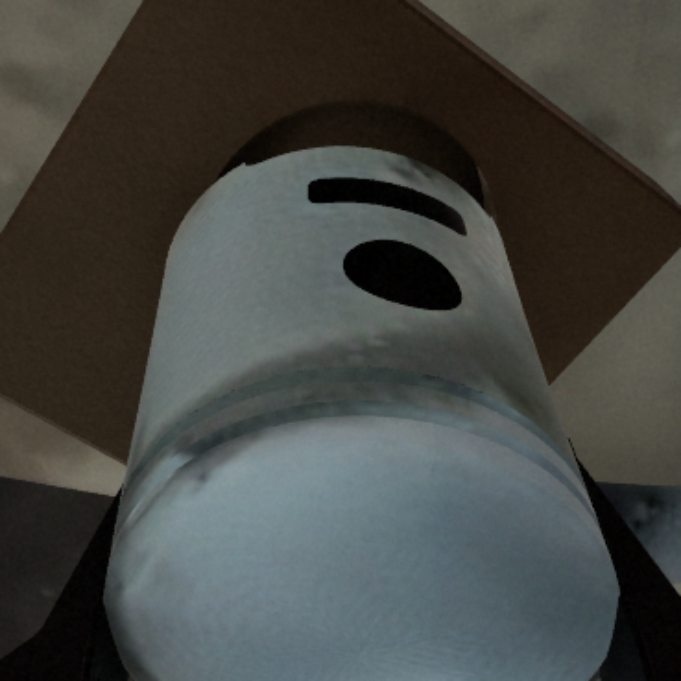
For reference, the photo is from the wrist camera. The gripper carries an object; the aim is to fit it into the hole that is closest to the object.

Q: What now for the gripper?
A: Swing the object's back end 10° toward the camera, pivoting on its leading end. Move the object 3.3 mm right and 4.3 mm away from the camera. Then slide it straight in.

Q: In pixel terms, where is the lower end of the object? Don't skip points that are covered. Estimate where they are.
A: (331, 290)

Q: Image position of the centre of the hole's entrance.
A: (344, 253)

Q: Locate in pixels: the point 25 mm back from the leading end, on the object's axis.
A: (339, 389)

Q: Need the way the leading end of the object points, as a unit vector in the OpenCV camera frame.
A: [0.00, -0.62, 0.79]

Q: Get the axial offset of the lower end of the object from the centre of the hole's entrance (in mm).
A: 24.7

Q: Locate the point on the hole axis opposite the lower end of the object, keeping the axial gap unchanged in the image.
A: (354, 310)

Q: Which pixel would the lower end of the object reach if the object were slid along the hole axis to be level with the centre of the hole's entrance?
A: (324, 235)
